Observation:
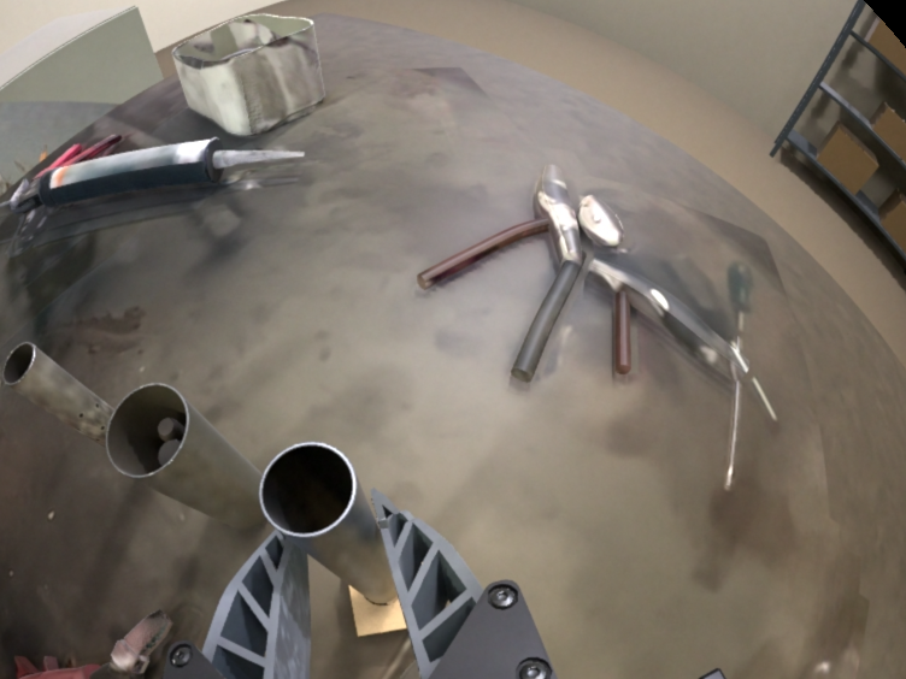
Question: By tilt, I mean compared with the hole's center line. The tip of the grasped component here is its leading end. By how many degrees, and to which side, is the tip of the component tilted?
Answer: 4° to the right
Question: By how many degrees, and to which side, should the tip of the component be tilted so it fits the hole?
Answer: 4° to the left
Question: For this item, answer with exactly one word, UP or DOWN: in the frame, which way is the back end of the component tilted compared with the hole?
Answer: UP
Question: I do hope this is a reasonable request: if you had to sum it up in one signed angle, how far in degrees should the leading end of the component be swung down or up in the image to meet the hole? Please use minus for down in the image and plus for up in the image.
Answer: +6°
